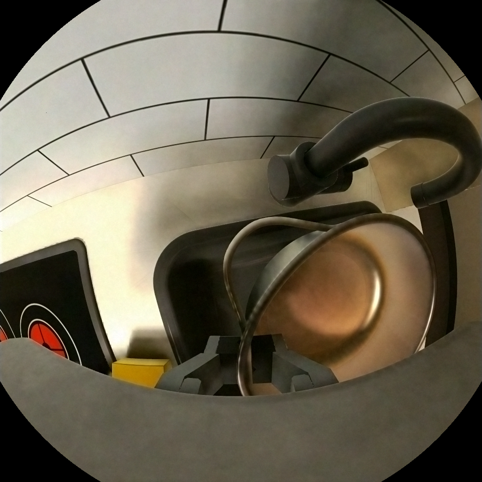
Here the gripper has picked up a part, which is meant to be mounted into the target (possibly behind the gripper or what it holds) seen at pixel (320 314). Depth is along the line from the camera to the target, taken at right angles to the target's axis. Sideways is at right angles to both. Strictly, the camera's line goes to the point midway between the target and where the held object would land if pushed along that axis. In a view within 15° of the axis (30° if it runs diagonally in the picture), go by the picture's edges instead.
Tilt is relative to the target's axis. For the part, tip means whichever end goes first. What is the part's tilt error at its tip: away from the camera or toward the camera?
The tip is off by 3° away from the camera.
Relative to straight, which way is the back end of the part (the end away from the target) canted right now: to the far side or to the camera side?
Camera side
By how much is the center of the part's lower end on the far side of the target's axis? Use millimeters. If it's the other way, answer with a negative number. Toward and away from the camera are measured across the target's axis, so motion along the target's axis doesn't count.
-22
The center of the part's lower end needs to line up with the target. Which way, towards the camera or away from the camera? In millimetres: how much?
Away, 22 mm
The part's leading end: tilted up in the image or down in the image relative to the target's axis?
Up
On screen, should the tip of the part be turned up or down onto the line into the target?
down
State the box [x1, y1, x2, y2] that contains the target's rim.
[156, 206, 395, 423]
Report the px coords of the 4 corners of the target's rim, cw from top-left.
(156, 251), (380, 206), (395, 334), (215, 423)
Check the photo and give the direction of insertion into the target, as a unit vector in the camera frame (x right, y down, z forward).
[-0.20, 0.10, 0.97]
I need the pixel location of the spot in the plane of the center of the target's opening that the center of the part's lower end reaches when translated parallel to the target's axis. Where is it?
(303, 300)
